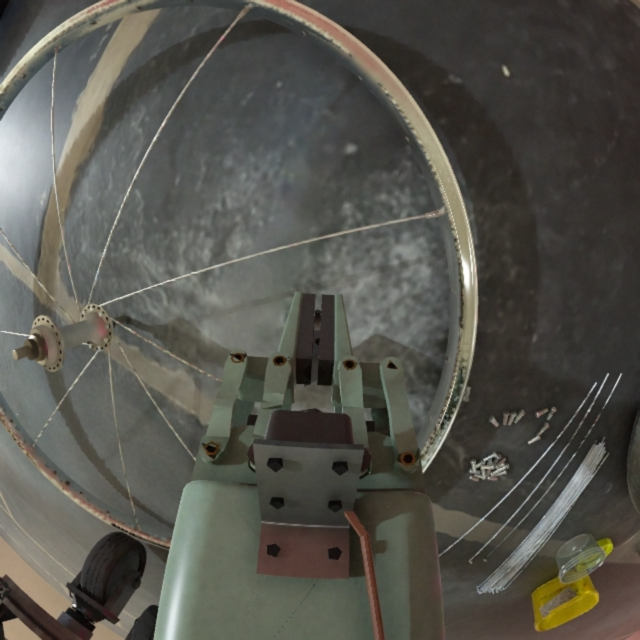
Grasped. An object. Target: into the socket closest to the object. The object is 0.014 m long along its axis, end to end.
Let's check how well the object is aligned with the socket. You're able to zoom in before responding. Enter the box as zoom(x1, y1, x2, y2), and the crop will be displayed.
zoom(260, 280, 360, 380)
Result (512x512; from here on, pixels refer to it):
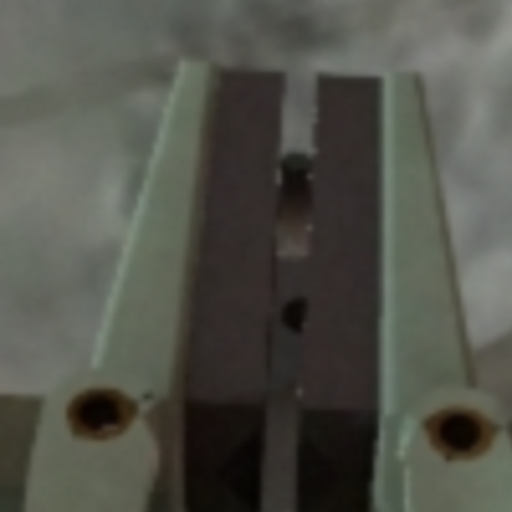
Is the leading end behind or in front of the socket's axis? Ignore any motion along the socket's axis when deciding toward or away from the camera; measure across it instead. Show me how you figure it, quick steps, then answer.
Leading end at [291, 245], socket at [306, 315]
Gap along the axis ≈ 16.1 mm
Pushed straight in, it lands at [282, 336]
Its miss has a component of 22.7 px toward the viewer
Scale that way ≈ 5.36 px/mm
Offset = 22.7 / 5.36 = 4.2 mm
=> in front
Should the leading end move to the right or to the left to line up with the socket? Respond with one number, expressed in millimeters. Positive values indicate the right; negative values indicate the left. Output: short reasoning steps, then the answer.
Leading end at [291, 245], socket at [306, 315]
Gap along the axis ≈ 16.1 mm
Pushed straight in, it lands at [282, 336]
Its miss has a component of 21.6 px to the left
Scale that way ≈ 7.6 px/mm
Offset = 21.6 / 7.6 = 2.8 mm
=> 2.8
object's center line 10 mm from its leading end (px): [295, 183]
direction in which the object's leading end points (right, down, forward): [-0.05, 0.76, 0.65]
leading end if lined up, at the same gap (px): [316, 225]
